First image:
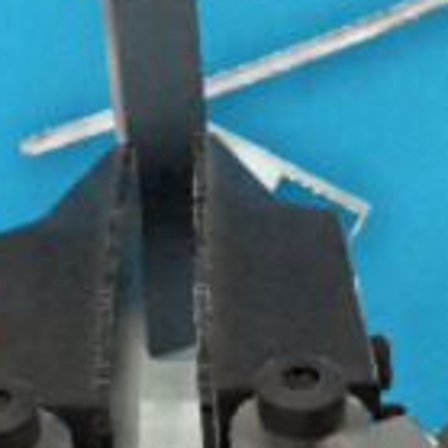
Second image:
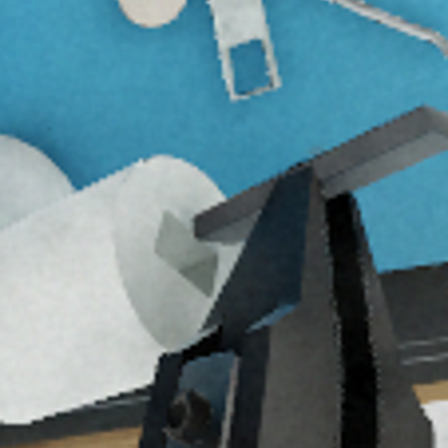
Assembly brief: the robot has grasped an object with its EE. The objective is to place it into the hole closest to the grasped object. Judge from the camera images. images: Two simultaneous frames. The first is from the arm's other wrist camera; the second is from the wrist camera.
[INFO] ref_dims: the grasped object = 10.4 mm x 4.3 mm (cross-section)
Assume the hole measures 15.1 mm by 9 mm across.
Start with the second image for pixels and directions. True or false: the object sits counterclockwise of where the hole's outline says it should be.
True.
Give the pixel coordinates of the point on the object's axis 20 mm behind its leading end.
(295, 192)
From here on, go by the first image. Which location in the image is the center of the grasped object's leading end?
(182, 342)
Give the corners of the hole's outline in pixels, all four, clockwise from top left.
(104, 359), (225, 361), (223, 402), (96, 399)
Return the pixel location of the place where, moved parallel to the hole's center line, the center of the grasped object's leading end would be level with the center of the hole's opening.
(182, 358)
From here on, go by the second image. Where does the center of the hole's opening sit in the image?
(188, 253)
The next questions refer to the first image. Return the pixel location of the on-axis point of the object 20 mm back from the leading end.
(167, 196)
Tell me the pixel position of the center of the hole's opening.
(162, 380)
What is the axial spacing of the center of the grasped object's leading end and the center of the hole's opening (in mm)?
2
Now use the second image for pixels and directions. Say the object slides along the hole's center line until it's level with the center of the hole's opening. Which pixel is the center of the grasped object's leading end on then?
(201, 235)
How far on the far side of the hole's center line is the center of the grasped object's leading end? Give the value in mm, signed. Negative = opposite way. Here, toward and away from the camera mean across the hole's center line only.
5
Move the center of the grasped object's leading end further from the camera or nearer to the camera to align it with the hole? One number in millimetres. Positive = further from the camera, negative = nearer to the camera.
-5
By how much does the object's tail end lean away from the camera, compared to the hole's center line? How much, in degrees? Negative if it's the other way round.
-3
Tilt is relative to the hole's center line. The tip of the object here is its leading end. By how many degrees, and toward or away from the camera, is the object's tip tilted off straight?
3 degrees, away from the camera.
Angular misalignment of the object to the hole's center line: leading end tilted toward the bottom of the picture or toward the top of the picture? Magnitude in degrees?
2° down
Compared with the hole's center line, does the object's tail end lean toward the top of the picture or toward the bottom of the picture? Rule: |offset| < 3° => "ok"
ok
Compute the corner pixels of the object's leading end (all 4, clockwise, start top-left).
(189, 216), (229, 223), (232, 246), (192, 240)
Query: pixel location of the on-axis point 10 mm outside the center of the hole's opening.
(231, 235)
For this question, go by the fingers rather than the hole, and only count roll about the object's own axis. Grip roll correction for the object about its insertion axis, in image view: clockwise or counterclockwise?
clockwise
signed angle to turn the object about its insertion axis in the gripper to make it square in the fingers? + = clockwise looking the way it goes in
+23°
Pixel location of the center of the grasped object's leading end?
(211, 231)
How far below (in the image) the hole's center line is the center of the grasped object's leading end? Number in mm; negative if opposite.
-2
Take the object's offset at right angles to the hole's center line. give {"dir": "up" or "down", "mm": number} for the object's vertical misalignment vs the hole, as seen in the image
{"dir": "up", "mm": 2}
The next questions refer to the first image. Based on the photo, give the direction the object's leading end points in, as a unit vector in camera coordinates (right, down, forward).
[0.11, 0.90, 0.43]
